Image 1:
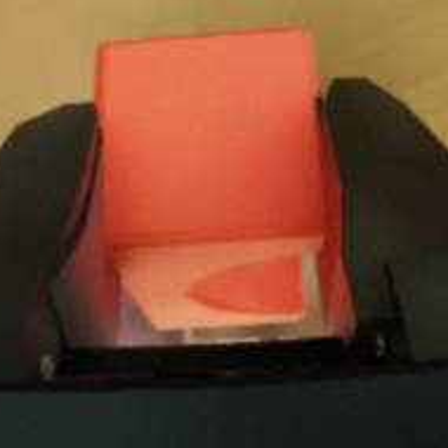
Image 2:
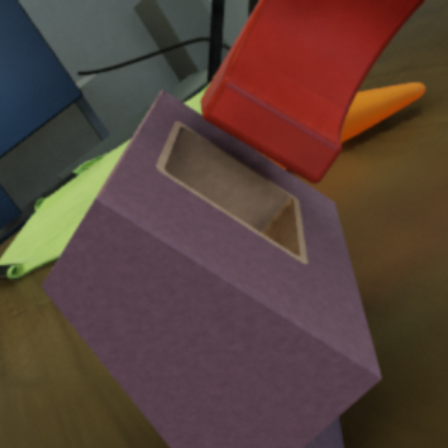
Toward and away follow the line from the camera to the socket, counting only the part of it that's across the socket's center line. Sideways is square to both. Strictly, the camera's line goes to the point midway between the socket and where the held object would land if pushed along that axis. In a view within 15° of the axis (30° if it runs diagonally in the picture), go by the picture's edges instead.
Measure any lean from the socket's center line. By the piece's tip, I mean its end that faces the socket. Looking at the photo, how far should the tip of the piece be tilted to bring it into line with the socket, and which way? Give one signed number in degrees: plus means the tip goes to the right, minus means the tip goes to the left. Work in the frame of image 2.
-4°
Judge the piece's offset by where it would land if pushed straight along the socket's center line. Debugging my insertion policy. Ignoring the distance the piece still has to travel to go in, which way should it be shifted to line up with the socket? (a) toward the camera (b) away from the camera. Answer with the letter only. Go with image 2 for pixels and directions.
a
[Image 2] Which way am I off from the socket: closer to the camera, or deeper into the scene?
Deeper into the scene.
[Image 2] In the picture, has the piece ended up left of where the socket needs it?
Yes
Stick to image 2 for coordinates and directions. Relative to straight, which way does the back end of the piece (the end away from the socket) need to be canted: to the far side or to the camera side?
Camera side
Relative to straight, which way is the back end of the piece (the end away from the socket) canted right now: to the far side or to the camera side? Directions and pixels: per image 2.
Far side
